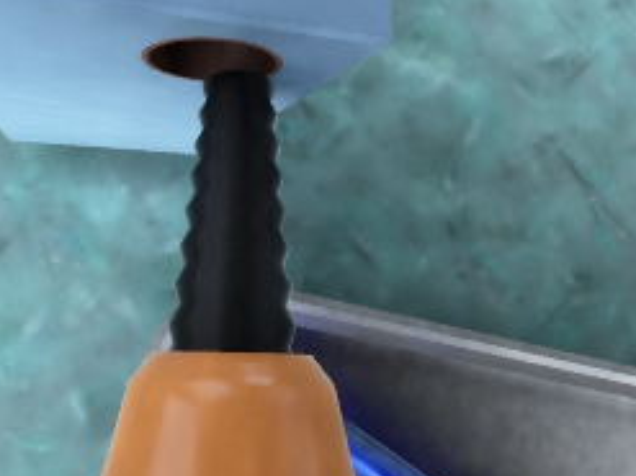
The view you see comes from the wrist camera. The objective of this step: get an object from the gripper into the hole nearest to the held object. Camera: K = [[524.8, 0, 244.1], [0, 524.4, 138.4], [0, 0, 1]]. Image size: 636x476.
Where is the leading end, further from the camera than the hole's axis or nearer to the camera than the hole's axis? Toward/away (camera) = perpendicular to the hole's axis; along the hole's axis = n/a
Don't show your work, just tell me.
further
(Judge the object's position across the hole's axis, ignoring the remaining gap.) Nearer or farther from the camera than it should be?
farther
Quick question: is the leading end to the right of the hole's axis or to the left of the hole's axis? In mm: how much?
right, 2.5 mm
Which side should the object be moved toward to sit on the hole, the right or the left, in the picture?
left
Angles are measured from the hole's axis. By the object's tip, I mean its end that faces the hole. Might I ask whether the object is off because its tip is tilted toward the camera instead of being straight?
No
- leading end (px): (239, 83)
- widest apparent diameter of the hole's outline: 130 px
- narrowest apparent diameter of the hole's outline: 41 px
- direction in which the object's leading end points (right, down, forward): [0.02, -0.92, 0.39]
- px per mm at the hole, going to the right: 11.2
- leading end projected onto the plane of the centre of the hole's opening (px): (239, 72)
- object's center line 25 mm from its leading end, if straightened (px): (228, 365)
